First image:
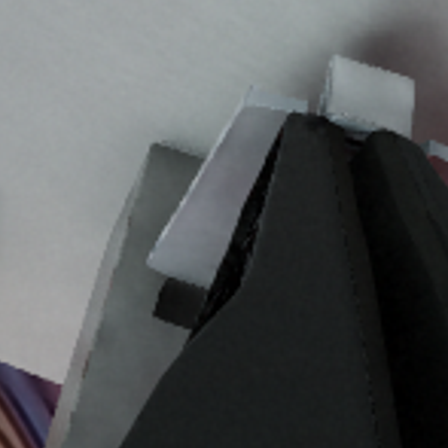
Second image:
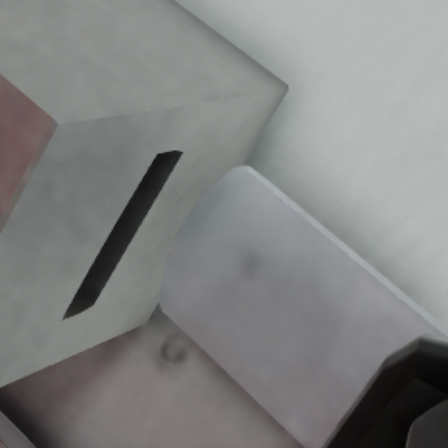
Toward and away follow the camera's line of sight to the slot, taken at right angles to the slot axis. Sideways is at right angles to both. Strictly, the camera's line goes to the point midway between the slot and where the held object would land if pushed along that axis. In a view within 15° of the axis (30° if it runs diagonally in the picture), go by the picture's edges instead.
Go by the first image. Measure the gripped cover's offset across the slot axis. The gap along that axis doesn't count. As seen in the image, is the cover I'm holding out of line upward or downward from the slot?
upward

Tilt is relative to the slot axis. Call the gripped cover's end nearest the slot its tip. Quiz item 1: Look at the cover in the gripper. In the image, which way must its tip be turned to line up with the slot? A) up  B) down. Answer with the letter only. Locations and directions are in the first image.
B

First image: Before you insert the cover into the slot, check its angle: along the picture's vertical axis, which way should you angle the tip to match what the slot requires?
Down

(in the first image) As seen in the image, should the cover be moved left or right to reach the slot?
Right

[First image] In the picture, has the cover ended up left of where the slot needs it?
Yes

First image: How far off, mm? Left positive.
5.7 mm

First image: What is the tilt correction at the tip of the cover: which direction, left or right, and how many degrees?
Left, 1.9°

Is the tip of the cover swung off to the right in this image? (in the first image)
Yes.

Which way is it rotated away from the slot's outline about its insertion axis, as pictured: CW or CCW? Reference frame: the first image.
CCW

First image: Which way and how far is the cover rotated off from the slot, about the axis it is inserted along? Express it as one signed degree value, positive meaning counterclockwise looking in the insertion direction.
+2.5°
